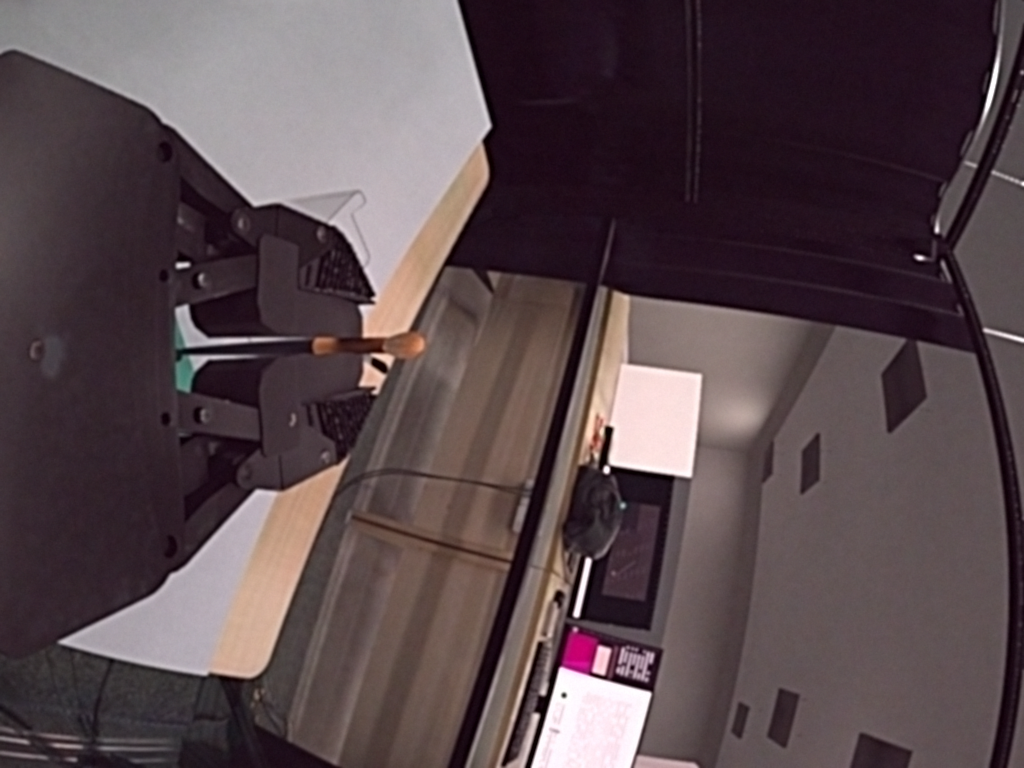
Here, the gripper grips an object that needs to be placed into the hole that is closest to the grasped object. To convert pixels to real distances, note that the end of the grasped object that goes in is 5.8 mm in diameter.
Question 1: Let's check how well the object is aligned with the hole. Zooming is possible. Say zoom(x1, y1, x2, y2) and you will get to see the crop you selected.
zoom(150, 300, 250, 400)
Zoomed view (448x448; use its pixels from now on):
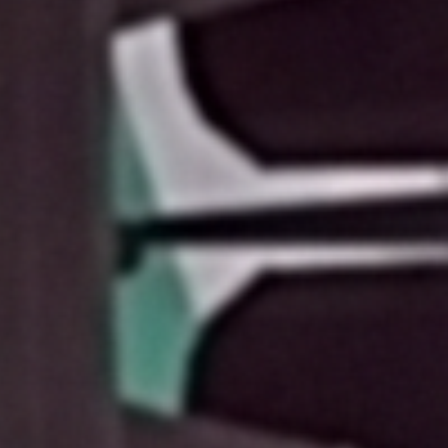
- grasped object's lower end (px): (141, 231)
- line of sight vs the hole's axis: 32 degrees
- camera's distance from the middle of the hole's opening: 29.5 cm
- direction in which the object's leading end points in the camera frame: [-0.95, -0.02, 0.30]
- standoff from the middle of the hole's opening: 5.0 mm
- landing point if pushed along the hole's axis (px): (122, 228)
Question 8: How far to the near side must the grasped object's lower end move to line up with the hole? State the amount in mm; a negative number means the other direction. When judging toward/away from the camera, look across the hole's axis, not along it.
-0.6
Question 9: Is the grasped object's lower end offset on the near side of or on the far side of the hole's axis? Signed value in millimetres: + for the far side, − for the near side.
-0.6
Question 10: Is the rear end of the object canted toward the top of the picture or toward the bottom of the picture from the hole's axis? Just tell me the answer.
up
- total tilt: 6 degrees
